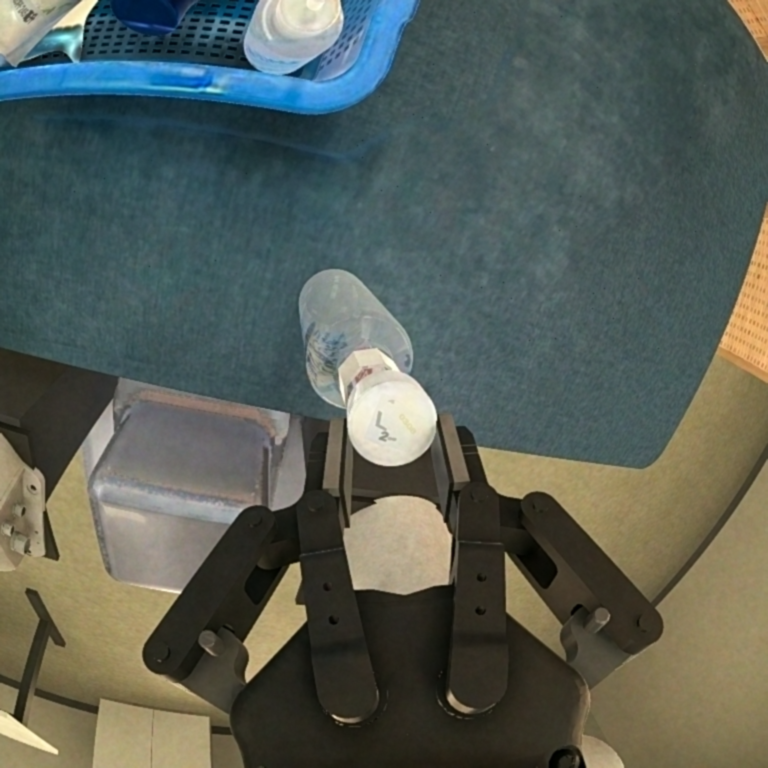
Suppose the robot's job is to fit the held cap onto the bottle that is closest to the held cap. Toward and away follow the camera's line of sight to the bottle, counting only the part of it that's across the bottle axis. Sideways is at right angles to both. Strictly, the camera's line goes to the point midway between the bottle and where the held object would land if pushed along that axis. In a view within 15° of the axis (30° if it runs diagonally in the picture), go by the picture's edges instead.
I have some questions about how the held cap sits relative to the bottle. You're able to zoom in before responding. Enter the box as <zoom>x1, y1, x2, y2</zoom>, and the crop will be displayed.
<zoom>310, 340, 440, 470</zoom>
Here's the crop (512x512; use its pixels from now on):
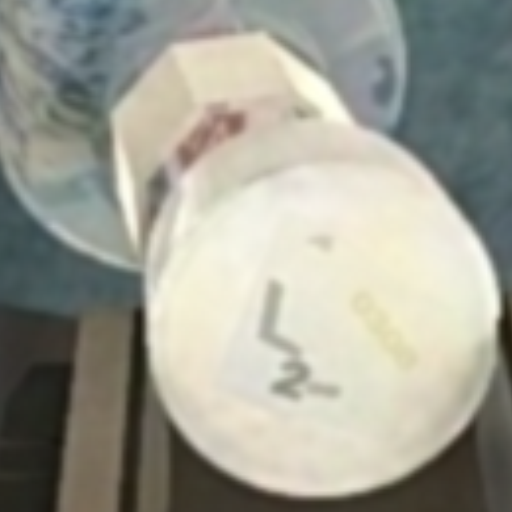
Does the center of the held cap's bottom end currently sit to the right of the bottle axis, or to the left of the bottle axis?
right
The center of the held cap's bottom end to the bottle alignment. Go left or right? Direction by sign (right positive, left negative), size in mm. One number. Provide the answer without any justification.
-1.7
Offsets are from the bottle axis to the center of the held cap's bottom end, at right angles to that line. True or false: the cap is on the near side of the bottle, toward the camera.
False
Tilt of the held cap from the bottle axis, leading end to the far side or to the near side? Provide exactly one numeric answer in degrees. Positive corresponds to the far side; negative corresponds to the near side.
15
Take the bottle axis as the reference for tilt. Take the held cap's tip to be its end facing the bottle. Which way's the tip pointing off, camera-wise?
Away from the camera.
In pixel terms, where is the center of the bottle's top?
[256, 207]
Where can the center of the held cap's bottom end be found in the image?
[303, 270]
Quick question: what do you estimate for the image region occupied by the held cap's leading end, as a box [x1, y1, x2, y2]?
[146, 116, 457, 415]
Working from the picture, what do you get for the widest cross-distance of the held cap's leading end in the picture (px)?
314 px
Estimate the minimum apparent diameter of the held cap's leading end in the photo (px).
296 px
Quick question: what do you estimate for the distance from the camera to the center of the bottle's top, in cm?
16.8 cm
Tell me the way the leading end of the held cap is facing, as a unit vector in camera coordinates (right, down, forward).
[-0.10, -0.24, 0.97]
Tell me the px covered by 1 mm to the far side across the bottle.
8.0
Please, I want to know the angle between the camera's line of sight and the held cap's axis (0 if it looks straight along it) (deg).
18°
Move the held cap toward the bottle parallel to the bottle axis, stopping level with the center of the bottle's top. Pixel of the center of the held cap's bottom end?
[285, 233]
